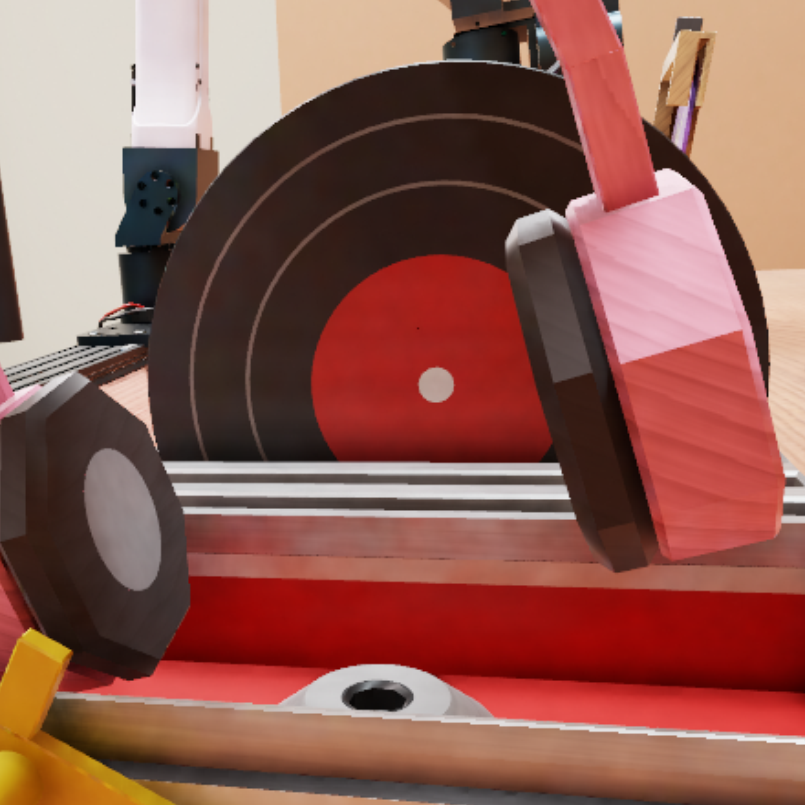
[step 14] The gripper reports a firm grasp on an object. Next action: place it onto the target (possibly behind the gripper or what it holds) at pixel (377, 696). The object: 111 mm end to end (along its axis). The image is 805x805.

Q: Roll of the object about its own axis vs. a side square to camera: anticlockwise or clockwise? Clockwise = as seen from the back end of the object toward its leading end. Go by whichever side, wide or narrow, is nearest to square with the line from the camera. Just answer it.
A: Clockwise
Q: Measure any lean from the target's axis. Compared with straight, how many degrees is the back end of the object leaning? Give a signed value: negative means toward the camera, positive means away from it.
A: -5°
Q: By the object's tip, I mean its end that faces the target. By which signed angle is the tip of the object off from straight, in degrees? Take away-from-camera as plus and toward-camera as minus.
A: +5°
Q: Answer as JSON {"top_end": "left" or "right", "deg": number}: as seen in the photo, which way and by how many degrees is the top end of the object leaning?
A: {"top_end": "left", "deg": 17}
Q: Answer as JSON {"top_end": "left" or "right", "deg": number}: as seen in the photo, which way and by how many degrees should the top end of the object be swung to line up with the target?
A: {"top_end": "right", "deg": 17}
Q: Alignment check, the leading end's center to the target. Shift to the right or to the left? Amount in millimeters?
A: Right, 0.2 mm
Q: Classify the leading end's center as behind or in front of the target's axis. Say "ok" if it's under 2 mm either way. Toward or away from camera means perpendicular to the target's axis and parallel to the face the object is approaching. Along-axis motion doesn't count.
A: ok
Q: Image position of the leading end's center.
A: (373, 596)
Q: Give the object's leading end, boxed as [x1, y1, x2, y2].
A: [36, 473, 786, 706]
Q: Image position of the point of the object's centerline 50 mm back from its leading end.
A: (249, 275)
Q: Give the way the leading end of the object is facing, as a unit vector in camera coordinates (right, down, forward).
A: [0.36, 0.88, 0.31]
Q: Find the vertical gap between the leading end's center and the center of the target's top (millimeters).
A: 16.5 mm
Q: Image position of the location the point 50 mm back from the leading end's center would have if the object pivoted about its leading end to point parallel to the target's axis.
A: (361, 248)
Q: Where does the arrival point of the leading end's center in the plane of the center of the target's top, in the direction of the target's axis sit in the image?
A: (376, 697)
